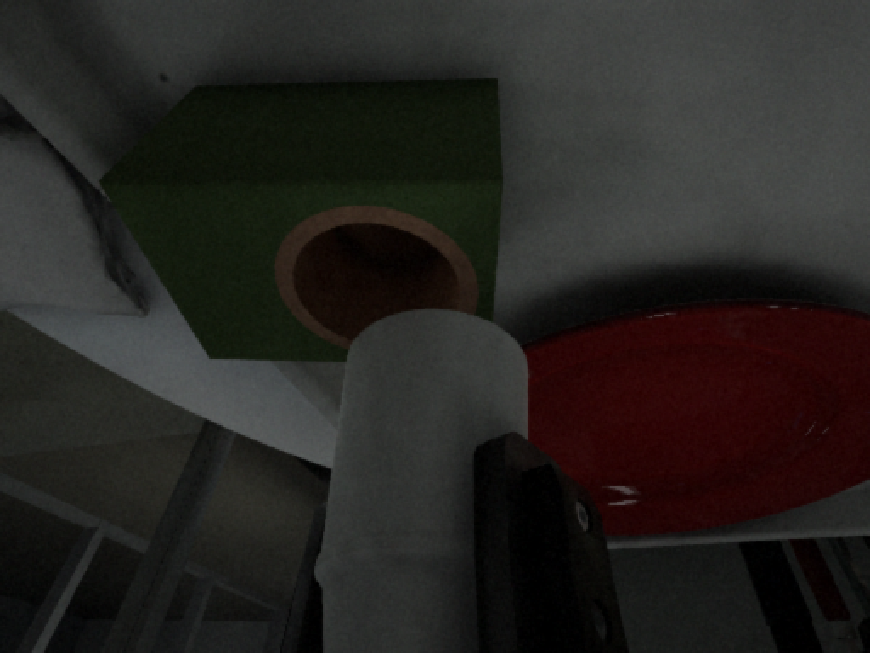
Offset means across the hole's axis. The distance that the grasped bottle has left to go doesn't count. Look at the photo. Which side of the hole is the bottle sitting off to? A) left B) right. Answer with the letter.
B
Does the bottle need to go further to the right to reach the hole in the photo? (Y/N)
N
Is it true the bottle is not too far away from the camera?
No
